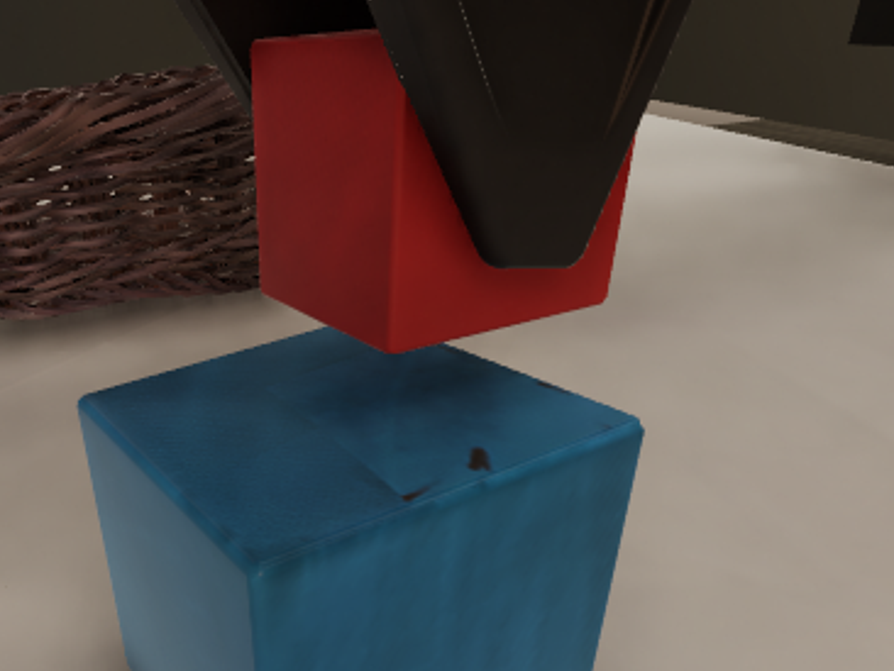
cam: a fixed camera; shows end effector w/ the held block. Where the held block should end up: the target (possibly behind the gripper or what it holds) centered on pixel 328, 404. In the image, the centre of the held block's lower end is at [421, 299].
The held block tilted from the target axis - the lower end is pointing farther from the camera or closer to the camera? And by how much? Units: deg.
closer, 1.2 deg
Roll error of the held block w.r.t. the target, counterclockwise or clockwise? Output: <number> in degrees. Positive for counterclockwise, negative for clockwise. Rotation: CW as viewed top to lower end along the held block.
-2.2
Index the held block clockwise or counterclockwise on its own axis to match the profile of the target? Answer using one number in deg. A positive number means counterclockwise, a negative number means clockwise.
2.2
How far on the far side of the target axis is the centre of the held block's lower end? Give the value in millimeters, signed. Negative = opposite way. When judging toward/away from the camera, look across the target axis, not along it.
8.8
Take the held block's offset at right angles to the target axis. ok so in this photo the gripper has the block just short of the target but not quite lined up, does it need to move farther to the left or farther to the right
farther to the left
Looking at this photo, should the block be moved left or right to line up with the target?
It should be moved left.
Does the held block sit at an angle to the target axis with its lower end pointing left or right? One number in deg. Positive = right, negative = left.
-1.8
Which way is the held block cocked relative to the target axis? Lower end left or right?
left
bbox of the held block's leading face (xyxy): [258, 257, 609, 358]
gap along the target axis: 9.7 mm
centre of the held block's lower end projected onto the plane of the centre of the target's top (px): [418, 374]
